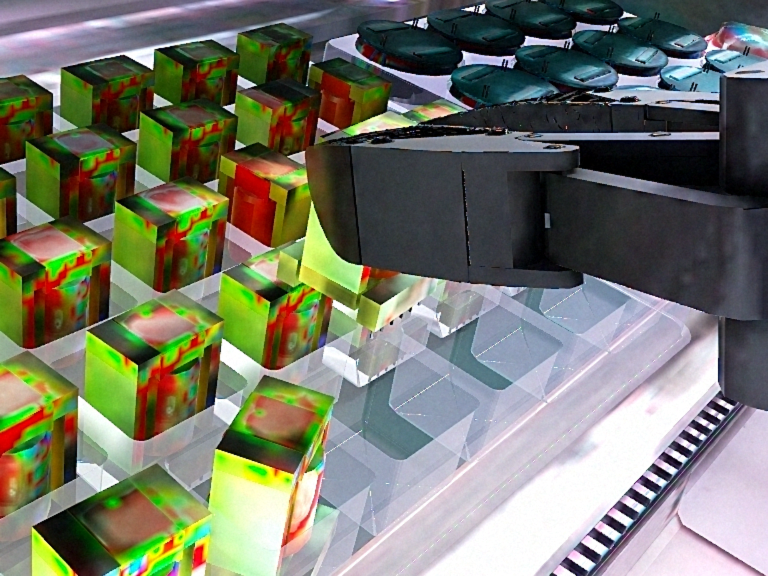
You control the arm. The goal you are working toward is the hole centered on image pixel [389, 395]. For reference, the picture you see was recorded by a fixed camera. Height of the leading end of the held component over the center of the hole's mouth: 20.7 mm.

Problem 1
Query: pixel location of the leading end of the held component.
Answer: [354, 298]
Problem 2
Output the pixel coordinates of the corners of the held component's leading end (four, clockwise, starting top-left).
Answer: [285, 291], [338, 261], [421, 305], [371, 339]
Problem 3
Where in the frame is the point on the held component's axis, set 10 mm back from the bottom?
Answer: [360, 269]
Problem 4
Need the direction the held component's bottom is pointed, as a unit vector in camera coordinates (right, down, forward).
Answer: [-0.18, 0.83, 0.53]
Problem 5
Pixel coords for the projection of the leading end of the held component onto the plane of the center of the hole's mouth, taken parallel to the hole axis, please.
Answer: [343, 354]
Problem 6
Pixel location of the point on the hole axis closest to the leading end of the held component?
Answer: [403, 338]
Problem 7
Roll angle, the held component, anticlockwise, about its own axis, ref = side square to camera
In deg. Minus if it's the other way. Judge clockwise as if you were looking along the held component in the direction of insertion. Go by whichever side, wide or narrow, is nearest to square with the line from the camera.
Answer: -29.7
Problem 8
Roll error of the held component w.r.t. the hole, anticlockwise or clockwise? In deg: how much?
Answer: Anticlockwise, 5.3°
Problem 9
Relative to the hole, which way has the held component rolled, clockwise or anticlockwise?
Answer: Anticlockwise
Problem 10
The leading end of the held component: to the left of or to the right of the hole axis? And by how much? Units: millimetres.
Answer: Left, 16.2 mm
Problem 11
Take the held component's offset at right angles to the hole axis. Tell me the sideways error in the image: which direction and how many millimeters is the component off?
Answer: Left, 16.2 mm
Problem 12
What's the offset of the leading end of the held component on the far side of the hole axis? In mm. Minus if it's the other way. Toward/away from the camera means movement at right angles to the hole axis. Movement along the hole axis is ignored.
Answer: 15.0
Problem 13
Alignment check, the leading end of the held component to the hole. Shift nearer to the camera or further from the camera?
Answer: Nearer
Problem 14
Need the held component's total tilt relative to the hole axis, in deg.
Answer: 0.3°
